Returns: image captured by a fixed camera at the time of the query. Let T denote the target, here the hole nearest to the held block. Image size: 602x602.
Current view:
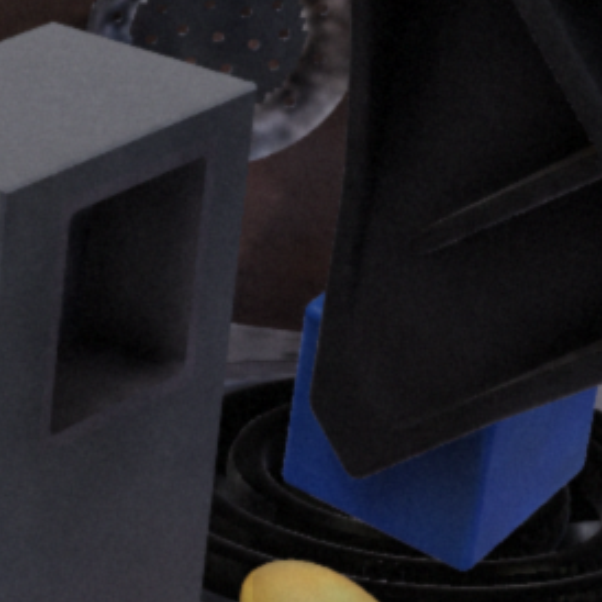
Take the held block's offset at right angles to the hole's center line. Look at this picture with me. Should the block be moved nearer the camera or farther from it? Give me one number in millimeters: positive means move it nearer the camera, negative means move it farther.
-1.6 mm
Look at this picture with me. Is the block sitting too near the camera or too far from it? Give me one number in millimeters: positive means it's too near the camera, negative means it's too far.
+1.6 mm
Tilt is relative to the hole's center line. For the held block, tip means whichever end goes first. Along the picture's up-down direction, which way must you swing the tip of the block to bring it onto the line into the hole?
Downward
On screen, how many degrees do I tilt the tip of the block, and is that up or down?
7°, down
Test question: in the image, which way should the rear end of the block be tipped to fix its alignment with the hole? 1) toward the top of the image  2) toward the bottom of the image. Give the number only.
1
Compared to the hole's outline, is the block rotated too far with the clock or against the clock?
against
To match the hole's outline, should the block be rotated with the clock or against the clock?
with
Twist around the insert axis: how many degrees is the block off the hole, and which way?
12°, counterclockwise
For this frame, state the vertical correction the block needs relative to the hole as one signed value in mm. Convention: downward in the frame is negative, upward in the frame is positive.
-3.3 mm
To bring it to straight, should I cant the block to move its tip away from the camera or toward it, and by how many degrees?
Tip away from the camera, 4°
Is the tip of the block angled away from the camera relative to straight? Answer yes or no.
no
